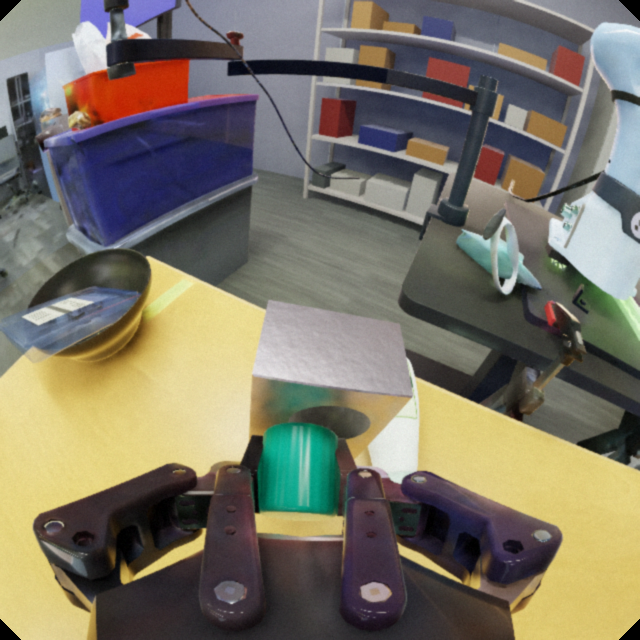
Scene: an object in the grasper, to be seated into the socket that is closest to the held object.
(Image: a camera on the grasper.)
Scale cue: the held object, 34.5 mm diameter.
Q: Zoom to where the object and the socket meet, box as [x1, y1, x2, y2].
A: [190, 310, 430, 550]
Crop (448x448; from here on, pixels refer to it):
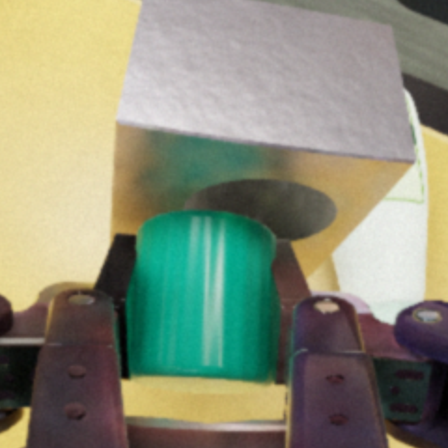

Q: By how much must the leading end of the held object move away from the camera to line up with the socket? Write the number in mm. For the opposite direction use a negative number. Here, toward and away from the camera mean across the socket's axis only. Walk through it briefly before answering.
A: Leading end at (206, 235), socket at (260, 215)
Gap along the axis ≈ 3.3 mm
Pushed straight in, it lands at (207, 224)
Its miss has a component of 11.0 px away from the camera
Scale that way ≈ 1.66 px/mm
Offset = 11.0 / 1.66 = 6.6 mm
Final answer: -6.6

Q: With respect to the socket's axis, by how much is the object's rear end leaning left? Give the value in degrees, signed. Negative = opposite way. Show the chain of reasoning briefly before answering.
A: Leading end at (206, 235)
30 mm back along its center line: (200, 352)
If it were straight, that would be at (198, 351)
The difference has a component of 1.5 px right
At about 4.42 px/mm, that's 1.5 / 4.42 = 0.3 mm
Its rear end leans asin(0.3 / 30) = 1° that way, so its leading end points left
Final answer: -1
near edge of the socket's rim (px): (265, 178)
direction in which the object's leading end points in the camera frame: [0.02, -0.71, 0.70]
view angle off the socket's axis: 65 degrees
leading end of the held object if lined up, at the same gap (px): (260, 227)
